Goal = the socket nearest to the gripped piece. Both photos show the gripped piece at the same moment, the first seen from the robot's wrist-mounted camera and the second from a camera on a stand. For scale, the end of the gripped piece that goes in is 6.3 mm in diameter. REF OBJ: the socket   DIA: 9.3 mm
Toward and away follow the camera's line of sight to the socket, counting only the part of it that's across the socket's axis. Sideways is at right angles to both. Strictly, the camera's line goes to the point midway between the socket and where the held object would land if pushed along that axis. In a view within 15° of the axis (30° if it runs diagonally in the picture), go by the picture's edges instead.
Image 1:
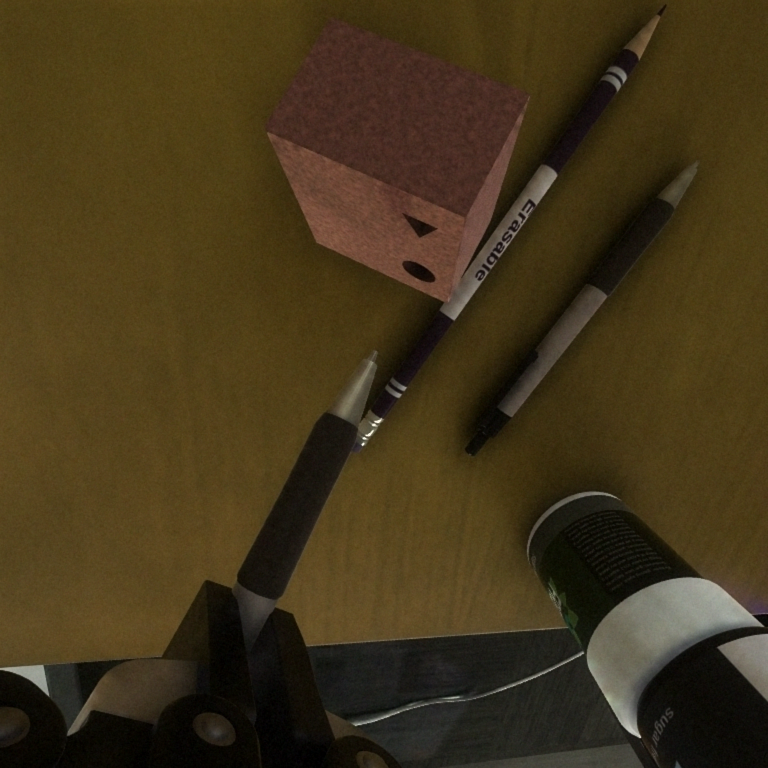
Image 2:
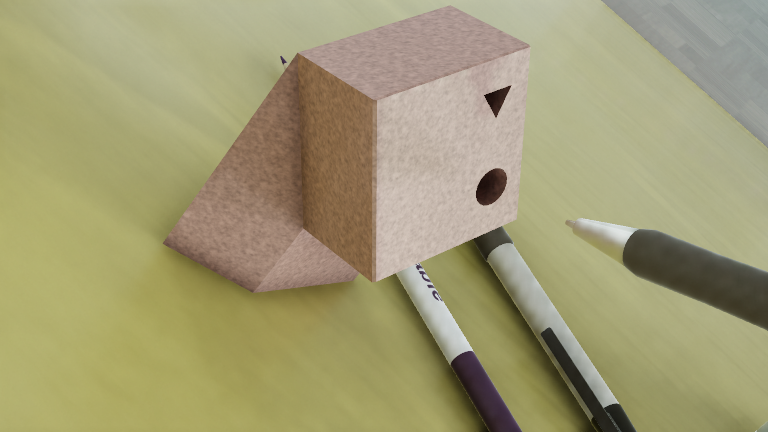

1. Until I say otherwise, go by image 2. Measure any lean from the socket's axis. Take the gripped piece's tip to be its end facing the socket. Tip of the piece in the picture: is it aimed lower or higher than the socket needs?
lower
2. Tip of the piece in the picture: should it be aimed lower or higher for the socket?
higher
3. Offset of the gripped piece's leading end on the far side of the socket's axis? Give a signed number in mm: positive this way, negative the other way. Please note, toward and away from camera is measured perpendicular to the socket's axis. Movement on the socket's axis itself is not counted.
-1.5
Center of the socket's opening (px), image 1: [418, 271]
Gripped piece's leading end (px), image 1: [375, 351]
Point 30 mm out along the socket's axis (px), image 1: [362, 377]
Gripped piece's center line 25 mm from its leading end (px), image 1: [329, 446]
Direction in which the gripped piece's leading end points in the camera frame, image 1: [0.41, -0.87, 0.27]
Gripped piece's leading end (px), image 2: [566, 222]
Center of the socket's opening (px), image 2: [491, 186]
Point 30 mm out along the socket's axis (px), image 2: [587, 247]
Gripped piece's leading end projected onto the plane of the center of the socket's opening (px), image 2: [493, 176]
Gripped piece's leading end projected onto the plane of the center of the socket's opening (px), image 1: [420, 267]
